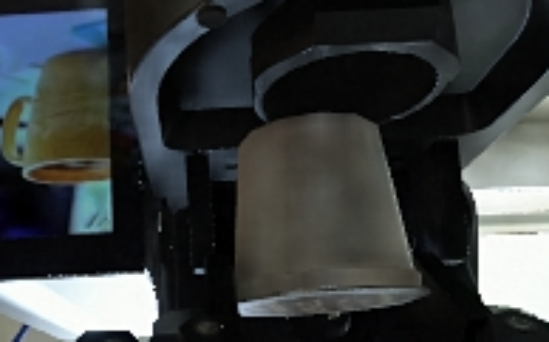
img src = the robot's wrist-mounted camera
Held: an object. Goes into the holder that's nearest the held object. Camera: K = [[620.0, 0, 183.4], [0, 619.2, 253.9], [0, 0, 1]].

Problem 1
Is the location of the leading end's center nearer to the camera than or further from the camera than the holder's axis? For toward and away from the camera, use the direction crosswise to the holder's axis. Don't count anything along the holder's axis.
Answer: nearer
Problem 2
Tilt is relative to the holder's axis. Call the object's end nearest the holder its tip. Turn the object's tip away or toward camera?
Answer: away
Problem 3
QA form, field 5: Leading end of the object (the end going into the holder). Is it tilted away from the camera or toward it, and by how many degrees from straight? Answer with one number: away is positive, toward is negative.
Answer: -2°
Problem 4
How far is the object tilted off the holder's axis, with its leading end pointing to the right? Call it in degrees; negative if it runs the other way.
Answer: 0
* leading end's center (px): (307, 139)
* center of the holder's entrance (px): (347, 94)
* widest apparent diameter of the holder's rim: 176 px
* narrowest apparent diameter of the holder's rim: 75 px
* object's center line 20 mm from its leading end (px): (315, 212)
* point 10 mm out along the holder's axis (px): (351, 128)
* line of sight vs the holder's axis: 64°
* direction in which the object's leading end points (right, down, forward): [-0.06, -0.98, 0.20]
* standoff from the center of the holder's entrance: 12.7 mm
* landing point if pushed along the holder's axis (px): (302, 96)
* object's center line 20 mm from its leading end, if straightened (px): (315, 211)
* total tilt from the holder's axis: 2°
